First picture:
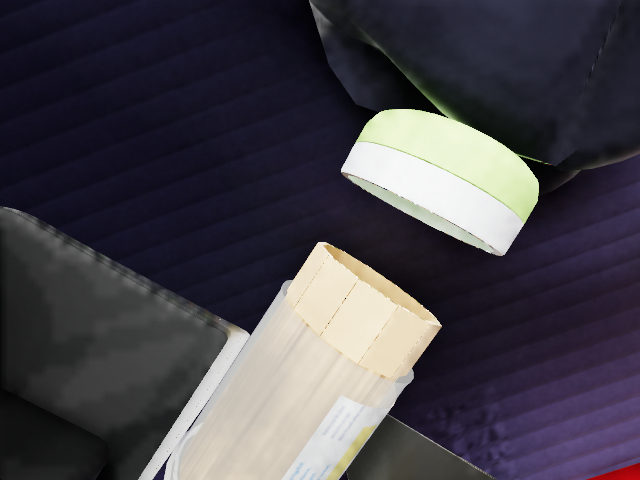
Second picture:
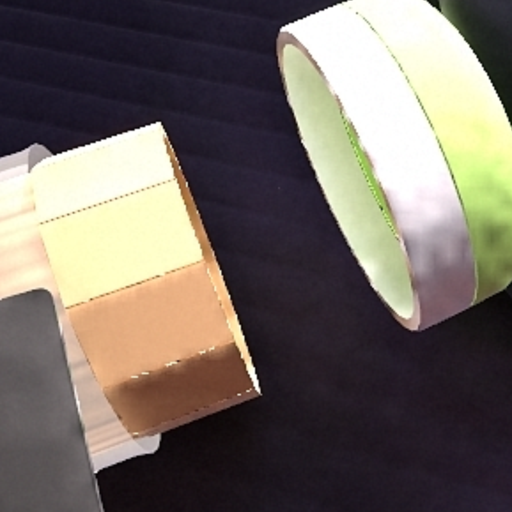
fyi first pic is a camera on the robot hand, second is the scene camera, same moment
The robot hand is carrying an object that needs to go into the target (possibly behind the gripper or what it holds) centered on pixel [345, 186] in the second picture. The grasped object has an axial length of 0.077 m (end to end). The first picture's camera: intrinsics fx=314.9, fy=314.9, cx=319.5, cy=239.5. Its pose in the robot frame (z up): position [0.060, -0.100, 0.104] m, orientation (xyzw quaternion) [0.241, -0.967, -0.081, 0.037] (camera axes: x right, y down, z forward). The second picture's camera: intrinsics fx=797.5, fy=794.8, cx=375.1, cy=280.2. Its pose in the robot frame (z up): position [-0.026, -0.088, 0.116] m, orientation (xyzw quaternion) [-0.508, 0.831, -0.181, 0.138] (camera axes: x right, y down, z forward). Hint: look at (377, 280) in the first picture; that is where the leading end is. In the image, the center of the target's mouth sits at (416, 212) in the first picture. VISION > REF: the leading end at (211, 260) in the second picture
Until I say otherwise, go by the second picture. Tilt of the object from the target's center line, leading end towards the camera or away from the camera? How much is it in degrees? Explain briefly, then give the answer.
If it were straight, the object would be seen about 91° from end-on
It's seen about 92° from end-on
Its rear end leans 92 - 91 = 1° away from the camera, so its leading end points towards the camera
Answer: Towards, 1°
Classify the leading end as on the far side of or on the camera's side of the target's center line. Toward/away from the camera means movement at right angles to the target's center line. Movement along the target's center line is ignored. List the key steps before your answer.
The second picture: leading end at (211, 260), target at (345, 186)
The first picture: leading end at (377, 280), target at (416, 212)
Let g be the gap along the axis, d the offset away from the second picture's camera, and s the offset downward in the second picture
s ≈ 1.8 mm
In the second picture it looks 20.8 mm out along the axis: 0.99 g + 0.17 d = 20.8
In the first picture it looks 0.2 mm across the axis (right is positive): -0.77 d + 0.64 s = 0.2
Solving: g = 20.8 mm, d = 1.2 mm
Answer: Far side
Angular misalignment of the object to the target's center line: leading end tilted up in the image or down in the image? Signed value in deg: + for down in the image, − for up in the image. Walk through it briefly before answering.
Leading end at (211, 260)
10 mm back along its center line: (139, 285)
If it were straight, that would be at (142, 291)
The difference has a component of 6.4 px up in the image
At about 7.49 px/mm, that's 6.4 / 7.49 = 0.9 mm
Its rear end leans asin(0.9 / 10) = 5° that way, so its leading end points down in the image
Answer: 5
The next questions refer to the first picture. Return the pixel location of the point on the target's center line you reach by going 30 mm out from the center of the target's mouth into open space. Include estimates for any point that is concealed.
(360, 309)
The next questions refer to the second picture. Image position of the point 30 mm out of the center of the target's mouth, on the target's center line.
(141, 277)
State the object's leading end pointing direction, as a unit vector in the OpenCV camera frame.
[0.93, -0.34, 0.14]
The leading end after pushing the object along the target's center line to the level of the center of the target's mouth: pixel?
(349, 198)
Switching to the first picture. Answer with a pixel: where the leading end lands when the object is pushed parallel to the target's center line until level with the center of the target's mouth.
(416, 213)
